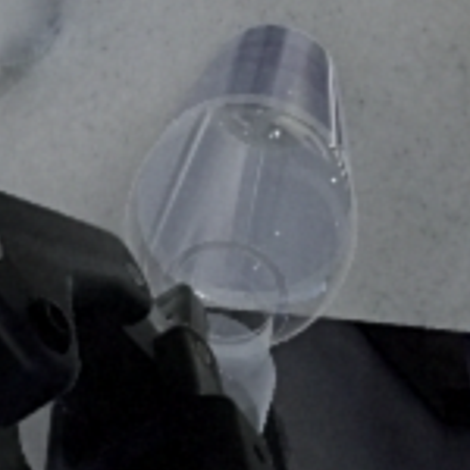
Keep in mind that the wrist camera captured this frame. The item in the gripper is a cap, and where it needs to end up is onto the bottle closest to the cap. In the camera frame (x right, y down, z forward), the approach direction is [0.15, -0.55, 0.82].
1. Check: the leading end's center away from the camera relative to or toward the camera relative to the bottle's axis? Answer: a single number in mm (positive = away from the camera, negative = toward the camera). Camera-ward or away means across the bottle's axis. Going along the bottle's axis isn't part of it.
0.0
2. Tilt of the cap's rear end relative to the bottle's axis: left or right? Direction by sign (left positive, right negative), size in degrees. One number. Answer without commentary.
6
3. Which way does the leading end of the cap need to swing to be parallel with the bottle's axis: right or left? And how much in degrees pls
Left, 6°
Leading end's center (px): (208, 371)
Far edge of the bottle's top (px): (211, 356)
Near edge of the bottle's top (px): (237, 243)
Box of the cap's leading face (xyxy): [143, 311, 275, 425]
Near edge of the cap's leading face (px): (221, 314)
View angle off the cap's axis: 37°
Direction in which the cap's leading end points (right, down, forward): [0.26, -0.56, 0.79]
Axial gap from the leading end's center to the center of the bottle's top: 32.2 mm
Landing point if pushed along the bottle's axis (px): (224, 302)
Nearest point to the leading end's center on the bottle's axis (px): (207, 370)
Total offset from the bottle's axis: 0.2 mm
